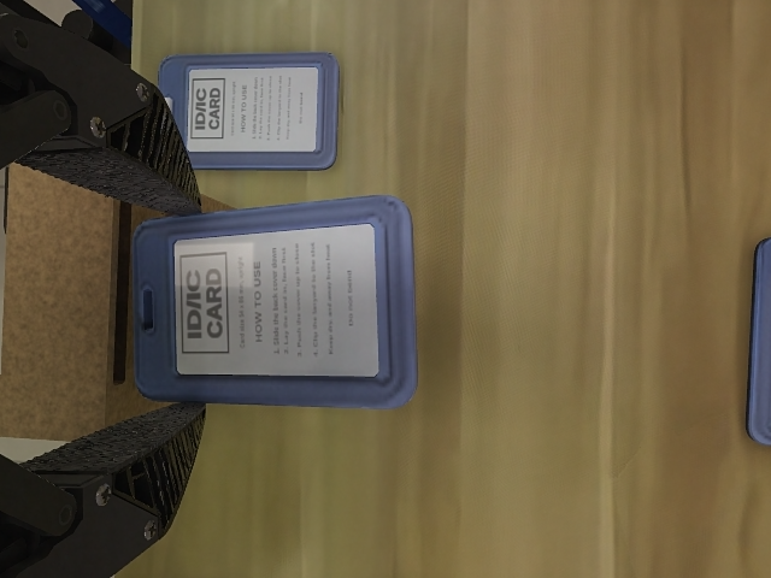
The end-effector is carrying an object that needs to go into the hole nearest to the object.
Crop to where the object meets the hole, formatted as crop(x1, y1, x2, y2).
crop(20, 60, 490, 530)
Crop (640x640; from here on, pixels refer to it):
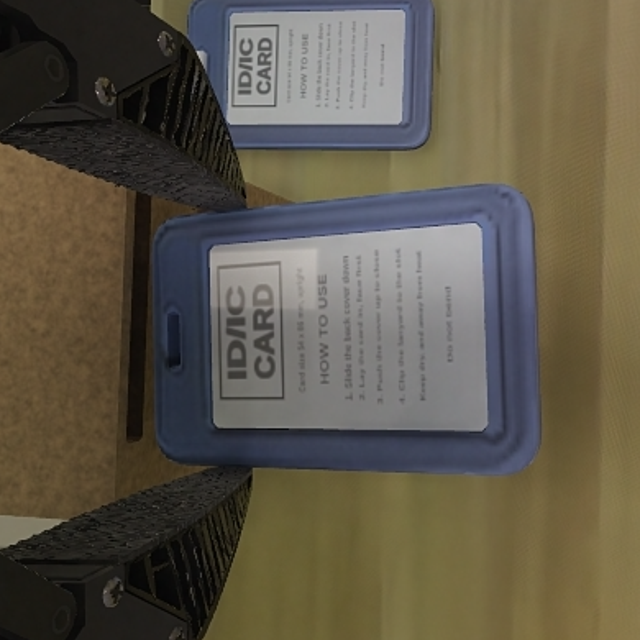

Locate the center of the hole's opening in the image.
(139, 316)

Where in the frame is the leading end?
(157, 340)

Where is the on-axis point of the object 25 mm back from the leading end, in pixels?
(231, 338)

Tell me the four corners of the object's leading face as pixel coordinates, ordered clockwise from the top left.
(148, 233), (162, 235), (166, 446), (153, 449)

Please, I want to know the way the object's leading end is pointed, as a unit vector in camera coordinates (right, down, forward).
[-0.95, 0.04, 0.31]

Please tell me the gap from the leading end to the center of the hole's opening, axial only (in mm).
6

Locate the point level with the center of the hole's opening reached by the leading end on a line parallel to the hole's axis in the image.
(138, 339)

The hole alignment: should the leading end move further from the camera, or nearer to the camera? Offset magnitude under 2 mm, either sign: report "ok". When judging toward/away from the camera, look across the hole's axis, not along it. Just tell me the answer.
ok

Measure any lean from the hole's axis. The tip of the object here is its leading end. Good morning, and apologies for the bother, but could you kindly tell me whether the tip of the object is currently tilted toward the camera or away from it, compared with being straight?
Away

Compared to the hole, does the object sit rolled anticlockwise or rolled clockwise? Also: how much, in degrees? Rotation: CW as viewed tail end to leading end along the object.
0°

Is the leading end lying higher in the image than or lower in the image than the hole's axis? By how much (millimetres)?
7 mm lower

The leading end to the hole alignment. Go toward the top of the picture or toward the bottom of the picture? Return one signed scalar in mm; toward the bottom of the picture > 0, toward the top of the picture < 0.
-7
